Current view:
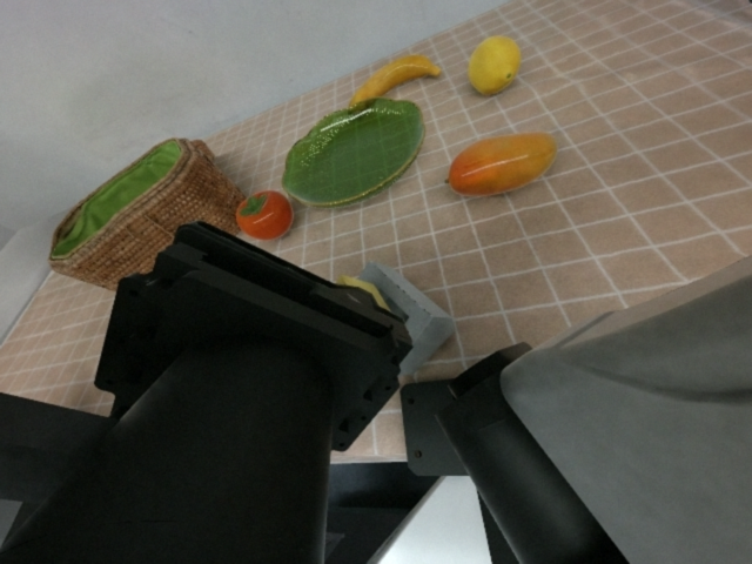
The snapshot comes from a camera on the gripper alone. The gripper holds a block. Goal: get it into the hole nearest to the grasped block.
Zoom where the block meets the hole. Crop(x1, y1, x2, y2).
crop(310, 250, 460, 400)
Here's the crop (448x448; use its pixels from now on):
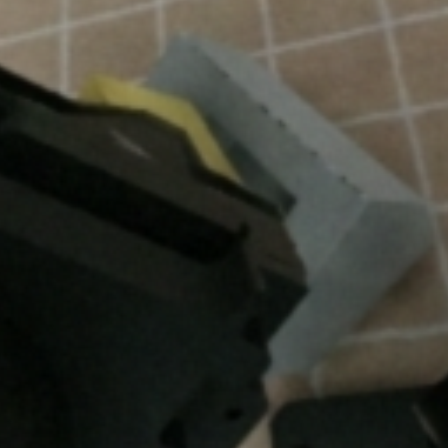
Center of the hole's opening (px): (215, 208)
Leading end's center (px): (180, 187)
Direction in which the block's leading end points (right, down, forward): [0.74, 0.29, 0.61]
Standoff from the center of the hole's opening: 13.2 mm
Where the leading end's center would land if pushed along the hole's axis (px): (209, 189)
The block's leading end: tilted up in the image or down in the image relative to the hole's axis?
Down
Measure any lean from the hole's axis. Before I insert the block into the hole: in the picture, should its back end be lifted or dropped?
Dropped
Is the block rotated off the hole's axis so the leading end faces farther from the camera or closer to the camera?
Closer
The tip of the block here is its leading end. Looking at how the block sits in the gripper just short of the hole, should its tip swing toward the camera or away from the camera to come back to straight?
Its tip should swing 11° away from the camera.
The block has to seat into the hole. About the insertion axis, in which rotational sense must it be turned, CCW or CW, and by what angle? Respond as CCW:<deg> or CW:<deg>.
CCW:3
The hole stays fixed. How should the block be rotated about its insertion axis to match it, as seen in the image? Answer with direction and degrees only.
counterclockwise 3 degrees
